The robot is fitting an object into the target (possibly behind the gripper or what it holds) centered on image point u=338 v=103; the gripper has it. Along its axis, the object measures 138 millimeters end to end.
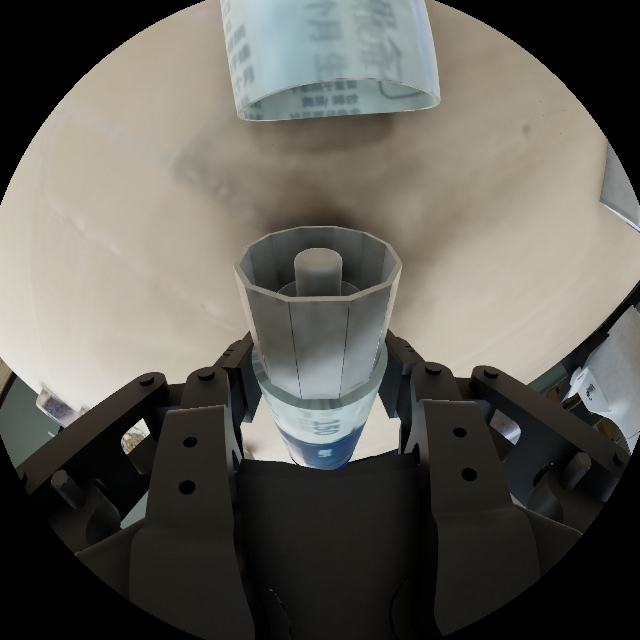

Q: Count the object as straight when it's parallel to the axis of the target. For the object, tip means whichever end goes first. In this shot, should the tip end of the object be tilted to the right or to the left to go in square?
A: It should be tilted to the left.

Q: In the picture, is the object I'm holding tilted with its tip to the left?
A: No

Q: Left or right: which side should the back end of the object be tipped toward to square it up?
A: Right

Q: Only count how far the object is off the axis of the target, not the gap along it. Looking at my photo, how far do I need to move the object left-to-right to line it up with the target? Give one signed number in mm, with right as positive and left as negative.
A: +9.0 mm

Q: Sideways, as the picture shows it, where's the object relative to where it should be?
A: Too far left

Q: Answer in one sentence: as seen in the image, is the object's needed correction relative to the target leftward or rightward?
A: Its needed correction is rightward.

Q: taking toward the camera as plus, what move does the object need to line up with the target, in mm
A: -9.7 mm

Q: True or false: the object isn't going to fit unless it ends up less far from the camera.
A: False

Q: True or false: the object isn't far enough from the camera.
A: True
